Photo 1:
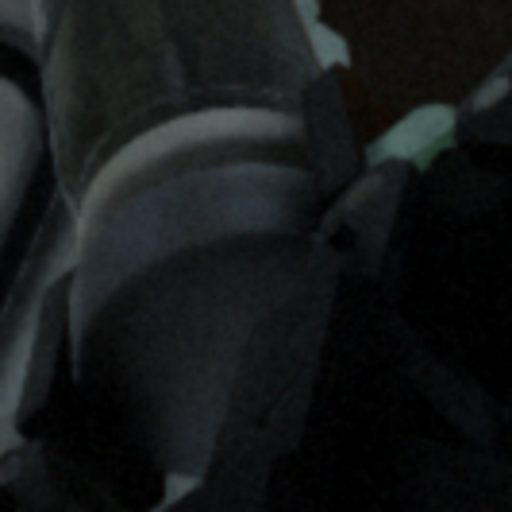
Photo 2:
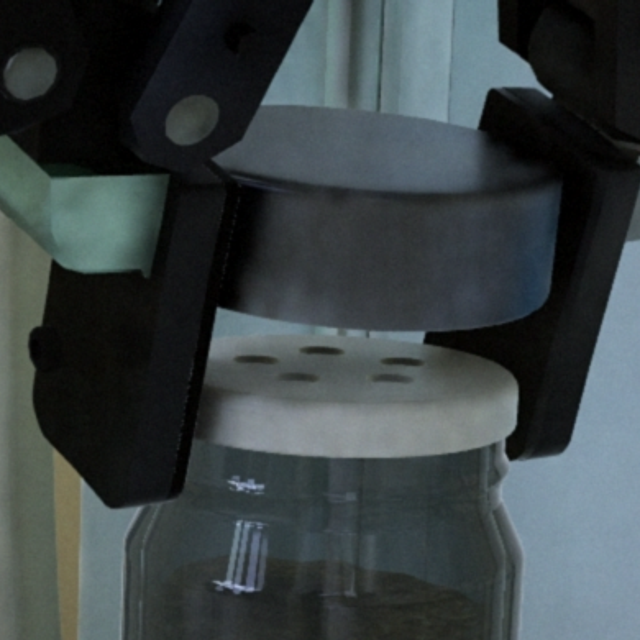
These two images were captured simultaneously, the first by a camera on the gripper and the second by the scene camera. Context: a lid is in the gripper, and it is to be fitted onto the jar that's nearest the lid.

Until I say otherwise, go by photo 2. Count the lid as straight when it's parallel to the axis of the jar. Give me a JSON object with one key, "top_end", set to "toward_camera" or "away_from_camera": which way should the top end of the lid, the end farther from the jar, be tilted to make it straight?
{"top_end": "away_from_camera"}

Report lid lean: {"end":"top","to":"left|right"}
{"end":"top","to":"right"}

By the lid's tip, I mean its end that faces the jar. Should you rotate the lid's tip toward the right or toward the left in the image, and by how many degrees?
Toward the right, 3°

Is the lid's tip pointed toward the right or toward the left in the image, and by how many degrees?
Toward the left, 3°
